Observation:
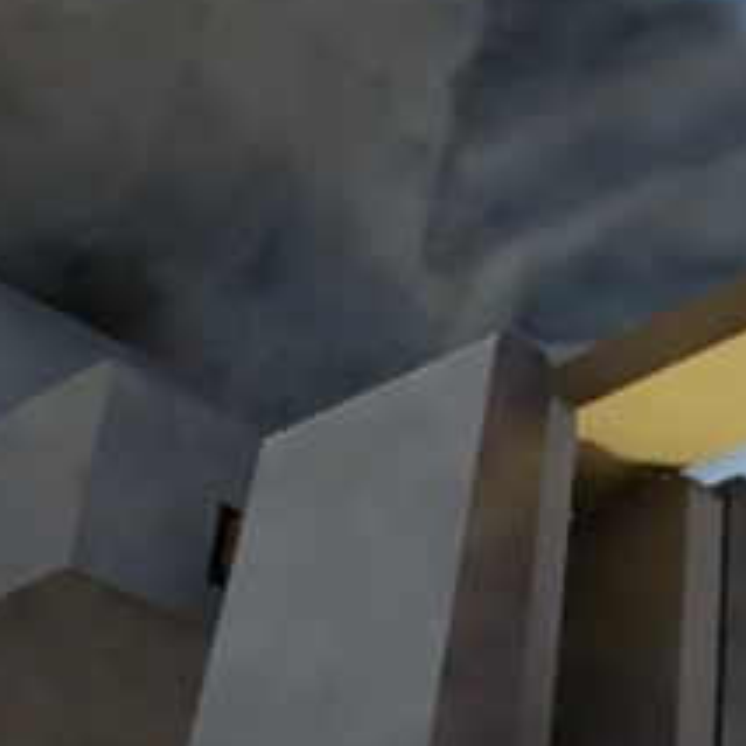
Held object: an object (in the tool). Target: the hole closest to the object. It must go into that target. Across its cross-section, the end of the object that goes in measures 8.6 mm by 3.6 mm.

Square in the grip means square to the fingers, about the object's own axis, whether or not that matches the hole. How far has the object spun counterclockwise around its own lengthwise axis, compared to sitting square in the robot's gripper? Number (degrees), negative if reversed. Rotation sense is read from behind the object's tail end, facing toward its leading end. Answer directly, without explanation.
0
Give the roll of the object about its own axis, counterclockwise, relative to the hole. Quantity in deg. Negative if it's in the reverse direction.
0
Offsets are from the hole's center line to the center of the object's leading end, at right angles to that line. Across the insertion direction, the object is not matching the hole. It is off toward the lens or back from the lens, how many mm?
Toward the lens, 3.1 mm.
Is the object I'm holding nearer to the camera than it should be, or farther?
It's nearer than it should be.
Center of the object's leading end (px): (269, 570)
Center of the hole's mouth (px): (276, 570)
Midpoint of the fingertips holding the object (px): (524, 479)
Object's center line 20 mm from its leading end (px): (488, 476)
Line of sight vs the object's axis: 43 degrees
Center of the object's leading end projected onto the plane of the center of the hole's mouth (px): (242, 583)
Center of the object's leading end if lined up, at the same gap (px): (303, 557)
